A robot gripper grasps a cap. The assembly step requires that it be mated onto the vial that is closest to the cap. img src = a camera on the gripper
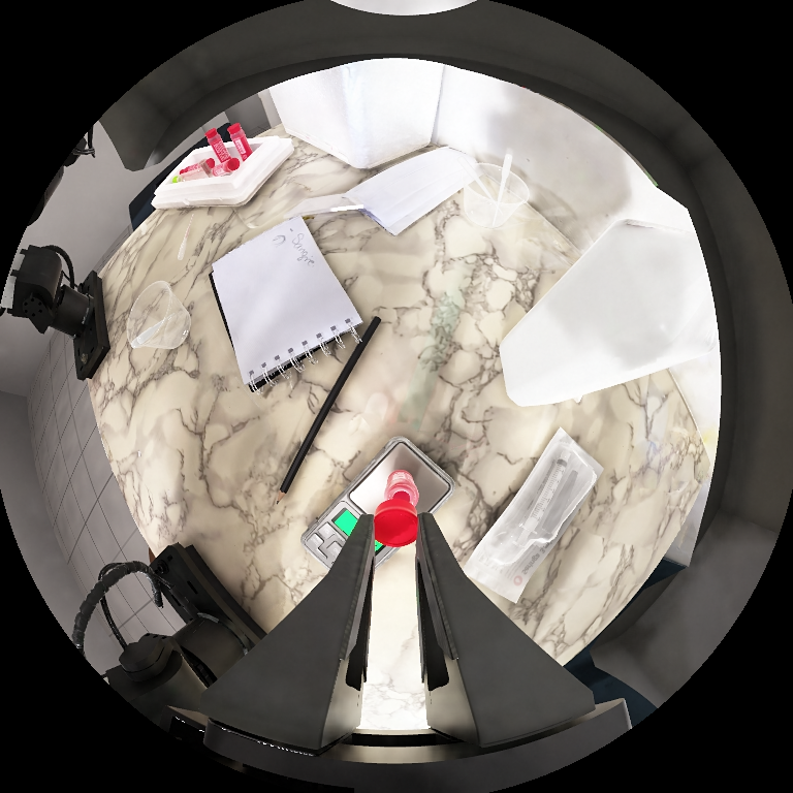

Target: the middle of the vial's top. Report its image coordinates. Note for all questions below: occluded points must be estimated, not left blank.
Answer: [401, 499]
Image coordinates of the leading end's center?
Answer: [395, 515]
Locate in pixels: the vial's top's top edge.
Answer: [401, 484]
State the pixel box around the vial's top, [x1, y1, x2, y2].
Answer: [386, 485, 417, 514]
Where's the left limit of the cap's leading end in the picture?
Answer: [374, 514]
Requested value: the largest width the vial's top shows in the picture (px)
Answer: 31
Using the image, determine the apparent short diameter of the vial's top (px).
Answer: 30
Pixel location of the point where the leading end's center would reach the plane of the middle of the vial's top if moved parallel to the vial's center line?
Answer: [396, 497]
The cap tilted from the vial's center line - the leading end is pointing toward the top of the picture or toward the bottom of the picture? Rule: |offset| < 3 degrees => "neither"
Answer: Up
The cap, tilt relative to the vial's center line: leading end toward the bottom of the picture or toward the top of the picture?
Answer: Up
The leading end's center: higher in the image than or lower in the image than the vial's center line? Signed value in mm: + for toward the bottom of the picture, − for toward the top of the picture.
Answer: -1.5
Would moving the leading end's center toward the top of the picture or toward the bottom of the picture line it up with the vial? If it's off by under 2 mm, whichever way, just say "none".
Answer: none
